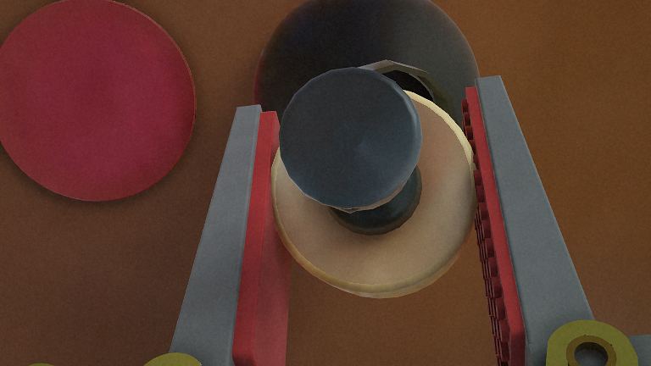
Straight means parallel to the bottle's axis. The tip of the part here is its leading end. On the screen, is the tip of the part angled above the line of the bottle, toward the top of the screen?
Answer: No
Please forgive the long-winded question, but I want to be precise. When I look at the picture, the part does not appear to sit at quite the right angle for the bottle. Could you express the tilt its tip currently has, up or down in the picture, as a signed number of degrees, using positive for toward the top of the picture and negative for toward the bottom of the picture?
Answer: -23.0°
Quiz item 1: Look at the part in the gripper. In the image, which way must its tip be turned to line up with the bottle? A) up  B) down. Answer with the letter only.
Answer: A
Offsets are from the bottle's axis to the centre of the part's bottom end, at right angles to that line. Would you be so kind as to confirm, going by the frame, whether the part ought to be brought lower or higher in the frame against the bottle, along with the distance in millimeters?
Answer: Higher, 10.3 mm
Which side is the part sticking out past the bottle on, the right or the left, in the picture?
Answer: left
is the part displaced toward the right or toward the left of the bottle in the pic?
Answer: toward the left
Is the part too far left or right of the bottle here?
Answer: left
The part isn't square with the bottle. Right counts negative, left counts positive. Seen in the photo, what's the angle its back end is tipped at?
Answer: 10.6°
